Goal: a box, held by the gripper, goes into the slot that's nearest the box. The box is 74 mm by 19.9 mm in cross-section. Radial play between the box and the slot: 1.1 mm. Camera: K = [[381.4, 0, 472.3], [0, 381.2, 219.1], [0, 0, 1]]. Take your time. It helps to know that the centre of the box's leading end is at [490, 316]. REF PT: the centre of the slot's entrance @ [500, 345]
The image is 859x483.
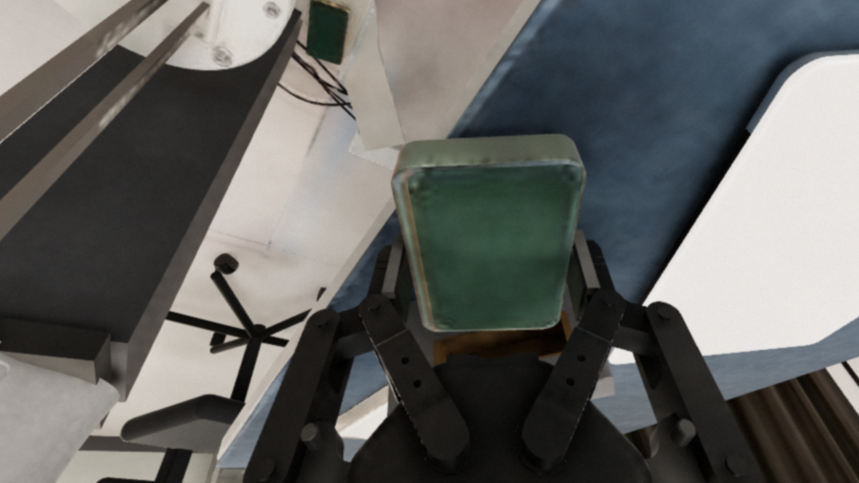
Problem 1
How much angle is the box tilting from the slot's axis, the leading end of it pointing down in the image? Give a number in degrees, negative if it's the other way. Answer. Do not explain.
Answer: 8.7

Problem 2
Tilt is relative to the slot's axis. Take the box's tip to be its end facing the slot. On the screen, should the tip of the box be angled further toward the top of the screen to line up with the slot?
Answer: Yes

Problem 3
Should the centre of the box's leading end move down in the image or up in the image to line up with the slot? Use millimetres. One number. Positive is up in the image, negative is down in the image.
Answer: -9.8

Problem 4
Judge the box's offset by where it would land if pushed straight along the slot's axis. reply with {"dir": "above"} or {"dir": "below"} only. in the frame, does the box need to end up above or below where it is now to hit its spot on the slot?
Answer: {"dir": "below"}

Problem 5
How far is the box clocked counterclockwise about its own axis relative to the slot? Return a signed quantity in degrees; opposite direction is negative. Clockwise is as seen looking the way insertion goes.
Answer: -3.8

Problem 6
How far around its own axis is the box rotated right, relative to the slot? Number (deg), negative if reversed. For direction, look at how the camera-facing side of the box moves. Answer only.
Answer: -3.8

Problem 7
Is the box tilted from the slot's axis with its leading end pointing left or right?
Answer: left

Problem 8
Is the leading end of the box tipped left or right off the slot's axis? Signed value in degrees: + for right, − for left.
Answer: -14.8
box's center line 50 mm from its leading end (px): [488, 255]
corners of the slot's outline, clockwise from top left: [439, 340], [559, 313], [569, 350], [440, 376]
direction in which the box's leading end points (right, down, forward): [0.04, 0.75, 0.66]
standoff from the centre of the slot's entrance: 19.2 mm
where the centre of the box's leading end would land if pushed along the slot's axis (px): [498, 329]
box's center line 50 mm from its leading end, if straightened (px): [461, 271]
